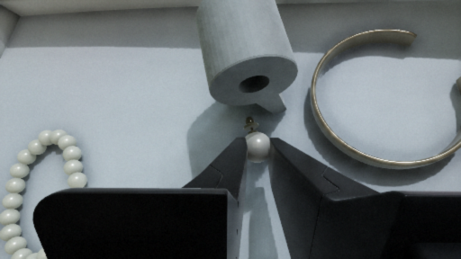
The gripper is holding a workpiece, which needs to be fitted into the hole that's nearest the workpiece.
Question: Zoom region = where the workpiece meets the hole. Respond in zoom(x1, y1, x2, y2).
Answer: zoom(190, 60, 320, 190)
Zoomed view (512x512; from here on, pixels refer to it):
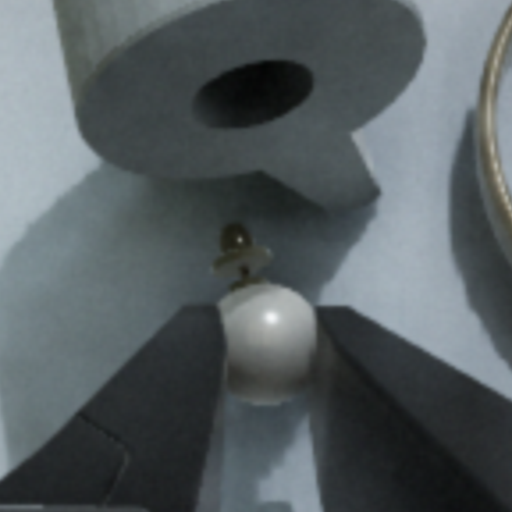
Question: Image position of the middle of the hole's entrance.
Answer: (252, 96)
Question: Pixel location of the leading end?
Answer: (231, 225)
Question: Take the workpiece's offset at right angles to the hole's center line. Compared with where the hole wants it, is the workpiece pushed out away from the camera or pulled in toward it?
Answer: Pushed out
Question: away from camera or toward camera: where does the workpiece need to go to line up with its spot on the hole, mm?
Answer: toward camera, 14.8 mm
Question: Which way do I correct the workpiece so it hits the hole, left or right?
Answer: right
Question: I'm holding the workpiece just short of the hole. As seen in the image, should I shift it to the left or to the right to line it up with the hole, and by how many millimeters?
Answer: To the right, 5.5 mm
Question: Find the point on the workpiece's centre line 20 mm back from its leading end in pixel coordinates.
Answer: (278, 397)
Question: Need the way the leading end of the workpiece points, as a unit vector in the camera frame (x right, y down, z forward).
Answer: [-0.23, -0.93, 0.30]
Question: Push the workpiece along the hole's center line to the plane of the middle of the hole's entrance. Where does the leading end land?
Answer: (217, 171)
